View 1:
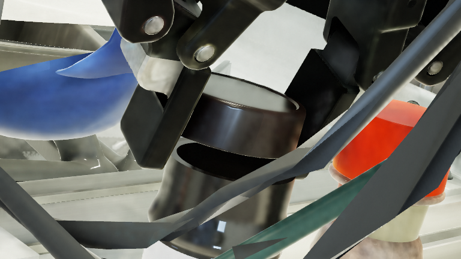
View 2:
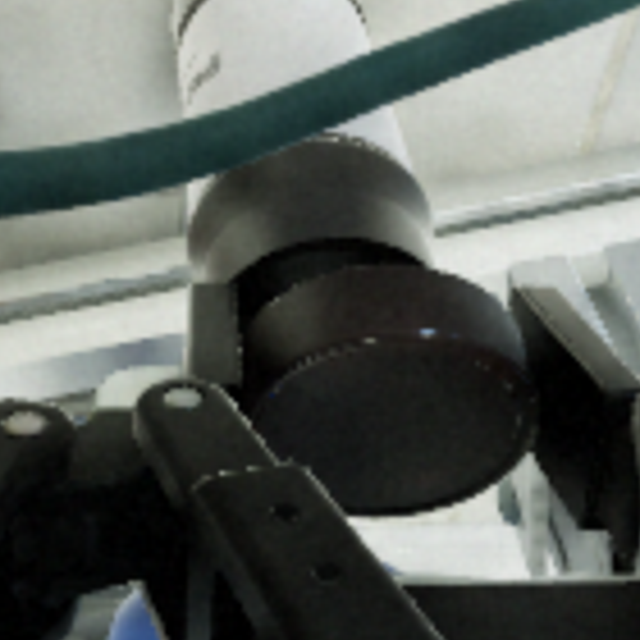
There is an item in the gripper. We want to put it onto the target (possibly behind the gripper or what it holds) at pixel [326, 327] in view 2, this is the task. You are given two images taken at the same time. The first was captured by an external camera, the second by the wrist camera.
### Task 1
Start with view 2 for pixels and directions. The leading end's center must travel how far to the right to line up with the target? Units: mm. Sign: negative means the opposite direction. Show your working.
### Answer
Leading end at (376, 365), target at (326, 327)
Gap along the axis ≈ 9.4 mm
Pushed straight on, it lands at (365, 322)
Its miss has a component of 39.1 px to the right
Scale that way ≈ 6.08 px/mm
Offset = 39.1 / 6.08 = 6.4 mm
Answer: -6.4
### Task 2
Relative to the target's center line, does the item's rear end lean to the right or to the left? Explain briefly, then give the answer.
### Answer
Leading end at (376, 365)
10 mm back along its center line: (383, 416)
If it were straight, that would be at (388, 416)
The difference has a component of 4.9 px to the left
At about 6.69 px/mm, that's 4.9 / 6.69 = 0.7 mm
Its rear end leans asin(0.7 / 10) = 4° that way, so its leading end points to the right
Answer: left
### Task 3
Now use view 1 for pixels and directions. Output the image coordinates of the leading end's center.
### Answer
(222, 132)
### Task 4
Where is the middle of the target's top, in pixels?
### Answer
(232, 160)
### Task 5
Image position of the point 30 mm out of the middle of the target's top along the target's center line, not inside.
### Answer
(252, 67)
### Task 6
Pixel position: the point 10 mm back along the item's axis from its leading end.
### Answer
(231, 101)
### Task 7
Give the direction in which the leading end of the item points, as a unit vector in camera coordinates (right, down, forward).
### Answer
[-0.26, 0.94, 0.22]
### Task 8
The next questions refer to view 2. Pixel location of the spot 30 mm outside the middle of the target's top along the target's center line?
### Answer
(358, 482)
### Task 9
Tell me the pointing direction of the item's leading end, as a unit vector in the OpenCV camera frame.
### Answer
[0.02, -0.65, 0.76]
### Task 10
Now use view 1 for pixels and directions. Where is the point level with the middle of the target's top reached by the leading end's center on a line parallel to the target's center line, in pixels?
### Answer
(216, 161)
